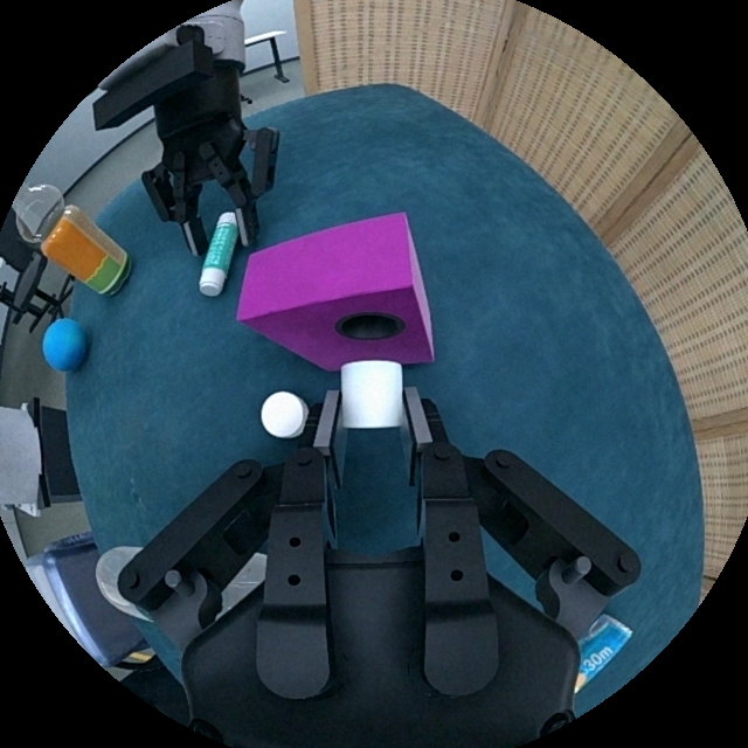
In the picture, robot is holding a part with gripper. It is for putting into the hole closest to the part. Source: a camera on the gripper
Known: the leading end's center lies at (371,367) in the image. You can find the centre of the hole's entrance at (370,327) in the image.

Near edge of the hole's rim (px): (369,315)
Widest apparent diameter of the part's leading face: 59 px
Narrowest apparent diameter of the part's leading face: 11 px
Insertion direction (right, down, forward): [-0.02, -0.97, 0.24]
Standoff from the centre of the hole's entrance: 18.7 mm
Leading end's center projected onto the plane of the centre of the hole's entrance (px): (370,326)
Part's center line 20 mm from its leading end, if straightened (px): (372,414)

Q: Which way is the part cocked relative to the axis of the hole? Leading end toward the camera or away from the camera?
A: Toward

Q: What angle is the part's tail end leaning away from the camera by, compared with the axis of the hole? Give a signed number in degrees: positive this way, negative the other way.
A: 4

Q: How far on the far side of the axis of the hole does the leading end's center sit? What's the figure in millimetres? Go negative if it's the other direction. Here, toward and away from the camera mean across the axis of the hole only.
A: -1.6
